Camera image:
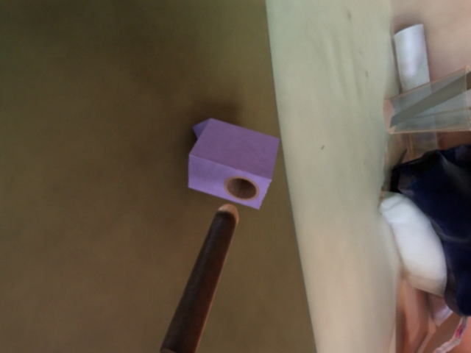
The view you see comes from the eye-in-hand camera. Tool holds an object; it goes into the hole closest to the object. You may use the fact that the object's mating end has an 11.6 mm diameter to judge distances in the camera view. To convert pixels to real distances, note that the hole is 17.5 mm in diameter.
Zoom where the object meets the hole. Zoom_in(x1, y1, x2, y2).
zoom_in(160, 110, 330, 280)
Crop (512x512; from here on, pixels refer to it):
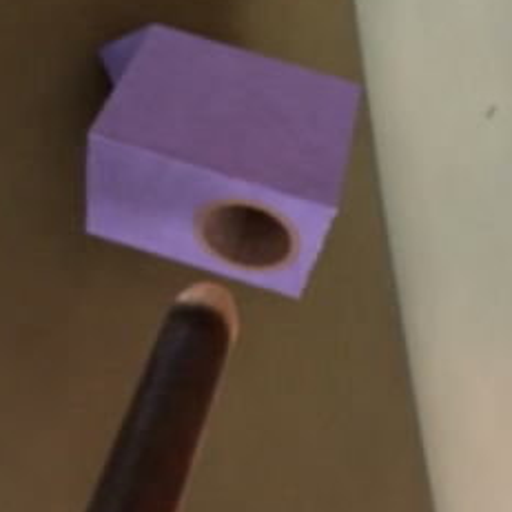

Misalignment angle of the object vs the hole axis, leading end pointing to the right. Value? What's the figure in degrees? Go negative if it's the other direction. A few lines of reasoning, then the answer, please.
Leading end at (210, 296)
30 mm back along its center line: (147, 470)
If it were straight, that would be at (152, 471)
The difference has a component of 5.2 px to the left
At about 7.36 px/mm, that's 5.2 / 7.36 = 0.7 mm
Its rear end leans asin(0.7 / 30) = 1° that way, so its leading end points to the right
Answer: +1

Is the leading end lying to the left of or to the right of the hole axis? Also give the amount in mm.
Left, 2.7 mm

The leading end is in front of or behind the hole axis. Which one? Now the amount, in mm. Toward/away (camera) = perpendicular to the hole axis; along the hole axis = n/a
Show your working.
Leading end at (210, 296), hole at (246, 237)
Gap along the axis ≈ 18.9 mm
Pushed straight in, it lands at (238, 214)
Its miss has a component of 19.0 px toward the viewer
Scale that way ≈ 3.49 px/mm
Offset = 19.0 / 3.49 = 5.4 mm
Answer: In front, 5.4 mm

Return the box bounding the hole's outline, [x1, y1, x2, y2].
[201, 204, 291, 267]

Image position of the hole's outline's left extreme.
(201, 222)

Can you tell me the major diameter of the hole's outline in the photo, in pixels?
93 px

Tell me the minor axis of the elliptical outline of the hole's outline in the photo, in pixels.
59 px

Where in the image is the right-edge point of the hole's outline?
(290, 251)

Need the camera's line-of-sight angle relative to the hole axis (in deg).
50°

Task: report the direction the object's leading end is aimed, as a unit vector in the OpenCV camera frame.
[0.27, -0.69, 0.67]

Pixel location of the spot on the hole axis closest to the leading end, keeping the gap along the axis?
(220, 319)
